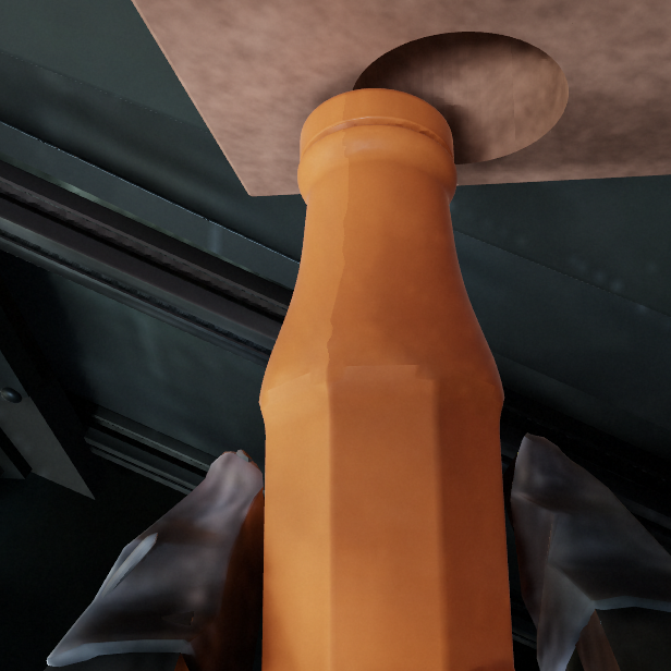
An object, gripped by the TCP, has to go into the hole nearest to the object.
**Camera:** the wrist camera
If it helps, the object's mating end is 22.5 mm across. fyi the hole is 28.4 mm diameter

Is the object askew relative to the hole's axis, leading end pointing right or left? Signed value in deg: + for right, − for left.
0
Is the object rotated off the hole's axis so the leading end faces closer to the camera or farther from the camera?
farther
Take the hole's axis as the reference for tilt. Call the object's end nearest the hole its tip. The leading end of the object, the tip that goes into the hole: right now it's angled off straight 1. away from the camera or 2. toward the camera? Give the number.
1
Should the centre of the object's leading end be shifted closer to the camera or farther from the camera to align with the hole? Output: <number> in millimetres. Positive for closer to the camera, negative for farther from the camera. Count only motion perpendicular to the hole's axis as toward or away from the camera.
1
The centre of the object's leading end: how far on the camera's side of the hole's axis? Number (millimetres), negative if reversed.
-1
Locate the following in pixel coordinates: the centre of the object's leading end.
[377, 140]
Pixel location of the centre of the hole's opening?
[458, 107]
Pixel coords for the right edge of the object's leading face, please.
[452, 137]
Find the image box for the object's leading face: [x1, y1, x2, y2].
[300, 84, 452, 186]
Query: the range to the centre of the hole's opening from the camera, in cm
10.7 cm
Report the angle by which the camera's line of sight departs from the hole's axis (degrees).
57
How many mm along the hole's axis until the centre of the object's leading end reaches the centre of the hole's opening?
3 mm
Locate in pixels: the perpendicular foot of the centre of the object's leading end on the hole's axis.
[459, 132]
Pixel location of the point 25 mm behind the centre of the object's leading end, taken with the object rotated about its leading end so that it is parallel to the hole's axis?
[381, 323]
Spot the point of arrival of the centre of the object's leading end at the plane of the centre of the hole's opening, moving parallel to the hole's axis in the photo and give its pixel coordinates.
[376, 116]
